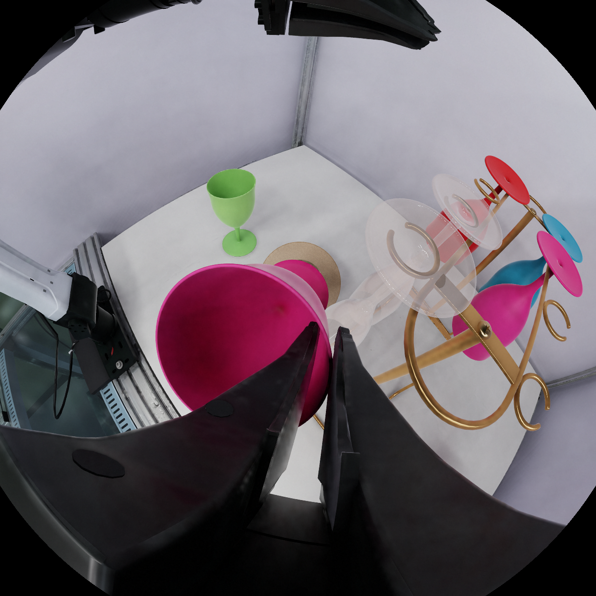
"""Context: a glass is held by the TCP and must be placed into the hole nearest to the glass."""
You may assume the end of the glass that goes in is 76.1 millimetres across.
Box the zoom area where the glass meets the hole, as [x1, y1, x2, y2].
[190, 200, 380, 390]
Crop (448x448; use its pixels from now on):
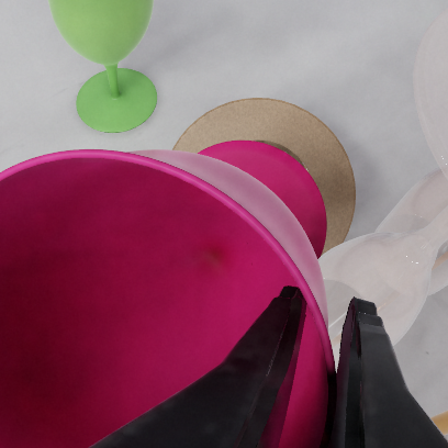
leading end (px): (242, 224)
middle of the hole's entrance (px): (257, 196)
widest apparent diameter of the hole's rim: 112 px
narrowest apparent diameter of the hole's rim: 110 px
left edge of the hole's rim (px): (202, 196)
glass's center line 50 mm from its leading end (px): (221, 247)
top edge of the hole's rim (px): (257, 140)
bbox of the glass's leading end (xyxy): [162, 140, 326, 304]
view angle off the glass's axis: 13 degrees
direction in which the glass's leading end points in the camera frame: [0.14, -0.18, 0.97]
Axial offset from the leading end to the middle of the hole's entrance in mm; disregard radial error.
Can't tell exactly when looking along the axis: about 130 to 171 mm. A look from the side would settle it.
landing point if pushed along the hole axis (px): (255, 195)
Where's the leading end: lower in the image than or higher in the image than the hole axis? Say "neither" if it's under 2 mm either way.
neither
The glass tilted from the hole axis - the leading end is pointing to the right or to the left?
right
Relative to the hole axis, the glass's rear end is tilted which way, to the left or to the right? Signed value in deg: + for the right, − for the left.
-6
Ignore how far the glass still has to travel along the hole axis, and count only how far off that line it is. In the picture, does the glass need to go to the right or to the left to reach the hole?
It needs to go to the right.
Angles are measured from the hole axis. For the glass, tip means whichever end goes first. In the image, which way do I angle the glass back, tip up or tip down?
Tip down
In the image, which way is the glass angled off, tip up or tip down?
Tip up
